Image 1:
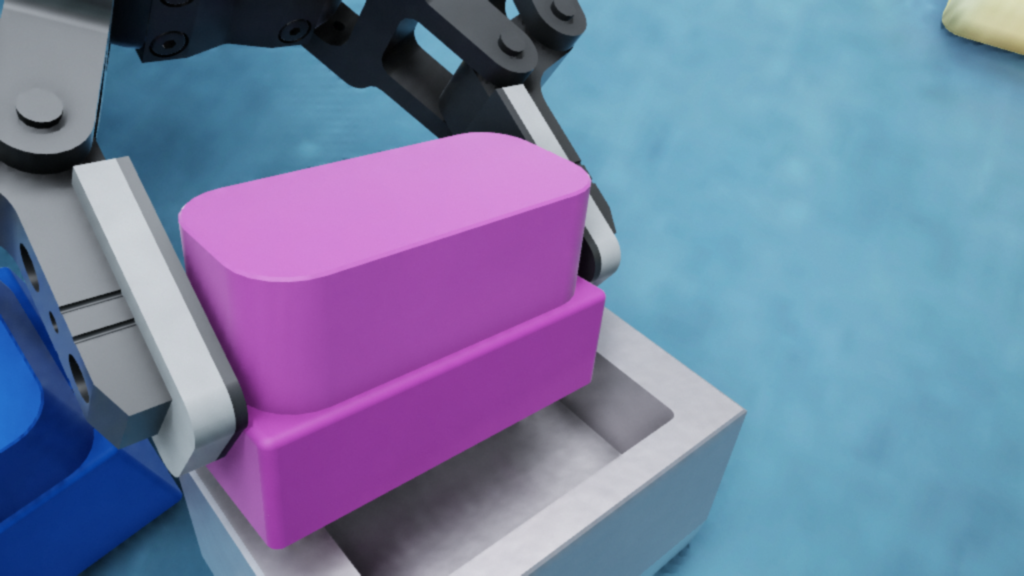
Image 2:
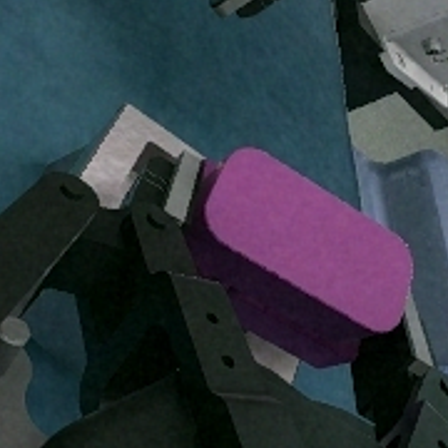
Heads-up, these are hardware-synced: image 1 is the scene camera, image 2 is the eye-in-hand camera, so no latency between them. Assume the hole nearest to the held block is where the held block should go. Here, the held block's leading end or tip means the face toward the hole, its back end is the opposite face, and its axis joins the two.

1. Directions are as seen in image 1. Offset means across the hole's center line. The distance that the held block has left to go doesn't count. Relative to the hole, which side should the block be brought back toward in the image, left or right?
Right
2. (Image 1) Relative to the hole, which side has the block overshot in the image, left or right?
Left
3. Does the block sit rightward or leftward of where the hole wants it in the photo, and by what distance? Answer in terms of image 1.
Leftward, 15.8 mm
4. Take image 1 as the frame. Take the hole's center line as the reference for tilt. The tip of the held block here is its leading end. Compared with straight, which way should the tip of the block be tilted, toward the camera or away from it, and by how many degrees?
Away from the camera, 7°
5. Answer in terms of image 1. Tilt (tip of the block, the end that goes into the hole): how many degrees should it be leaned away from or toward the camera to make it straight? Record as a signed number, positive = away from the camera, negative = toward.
7°
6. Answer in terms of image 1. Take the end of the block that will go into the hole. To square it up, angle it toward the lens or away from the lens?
Away from the lens
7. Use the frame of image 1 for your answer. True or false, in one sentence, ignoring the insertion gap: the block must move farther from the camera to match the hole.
True, it must move farther from the camera.
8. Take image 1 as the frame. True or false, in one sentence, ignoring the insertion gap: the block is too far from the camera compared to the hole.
False, it is not too far from the camera.
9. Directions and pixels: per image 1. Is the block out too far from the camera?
No
